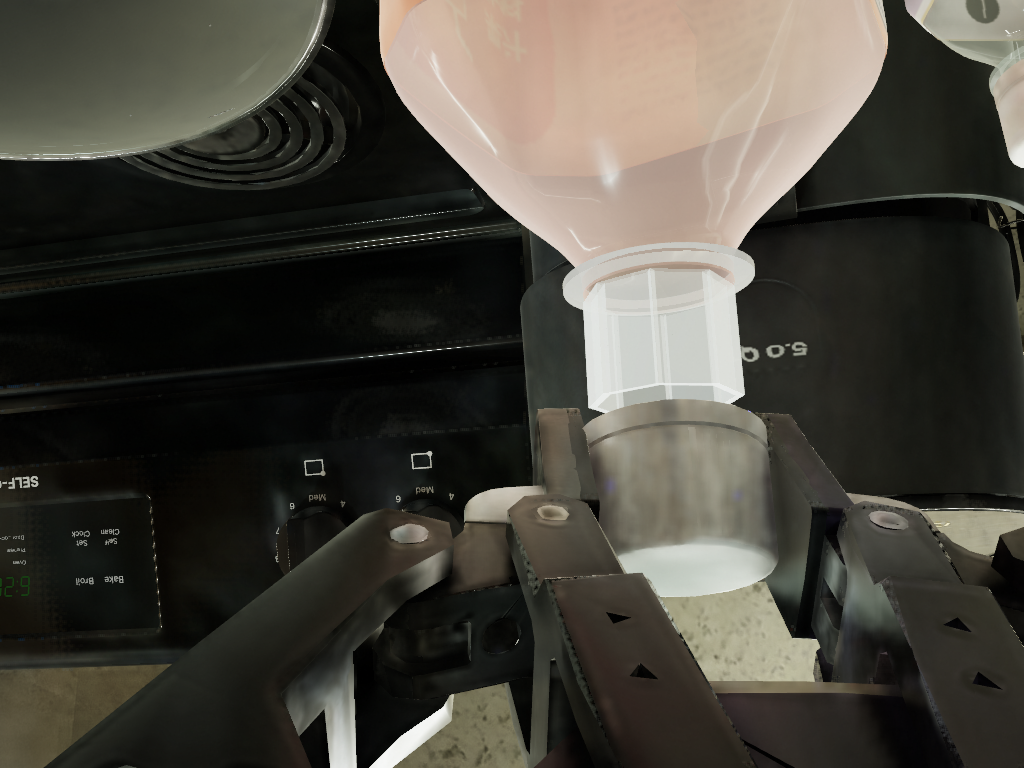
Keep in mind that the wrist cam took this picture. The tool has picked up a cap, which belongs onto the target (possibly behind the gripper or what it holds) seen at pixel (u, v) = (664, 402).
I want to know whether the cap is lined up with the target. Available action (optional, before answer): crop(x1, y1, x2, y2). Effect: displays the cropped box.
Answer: crop(500, 340, 840, 680)
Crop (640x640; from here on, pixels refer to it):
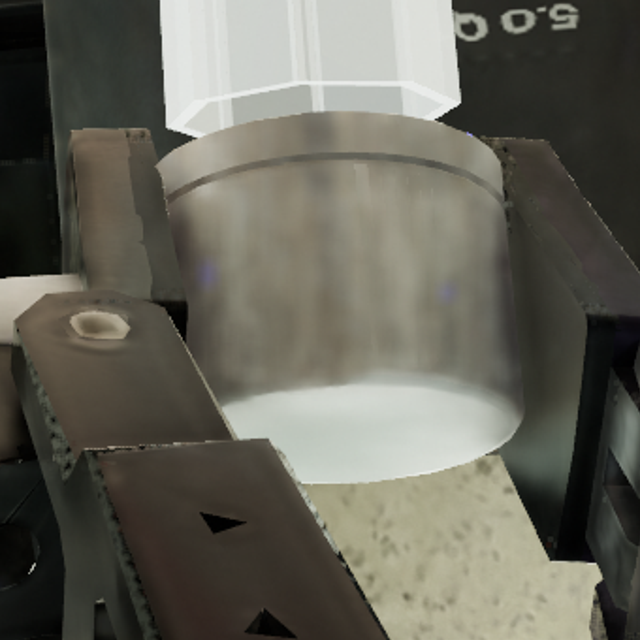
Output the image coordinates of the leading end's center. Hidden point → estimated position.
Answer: (318, 184)
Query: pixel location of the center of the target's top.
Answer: (309, 117)
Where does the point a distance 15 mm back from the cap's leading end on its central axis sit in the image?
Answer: (331, 343)
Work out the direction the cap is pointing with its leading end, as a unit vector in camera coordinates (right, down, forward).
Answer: [0.00, -0.88, 0.48]
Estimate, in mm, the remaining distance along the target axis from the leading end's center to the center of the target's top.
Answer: 6.7 mm
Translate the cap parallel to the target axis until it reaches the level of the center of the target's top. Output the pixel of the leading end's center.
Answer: (312, 112)
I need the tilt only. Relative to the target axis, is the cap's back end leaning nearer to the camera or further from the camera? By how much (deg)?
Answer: 13° nearer
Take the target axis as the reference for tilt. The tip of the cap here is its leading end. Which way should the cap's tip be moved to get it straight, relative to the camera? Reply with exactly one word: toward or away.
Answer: toward
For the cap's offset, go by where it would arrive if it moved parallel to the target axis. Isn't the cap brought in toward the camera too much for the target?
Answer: Yes
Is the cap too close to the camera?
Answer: Yes.
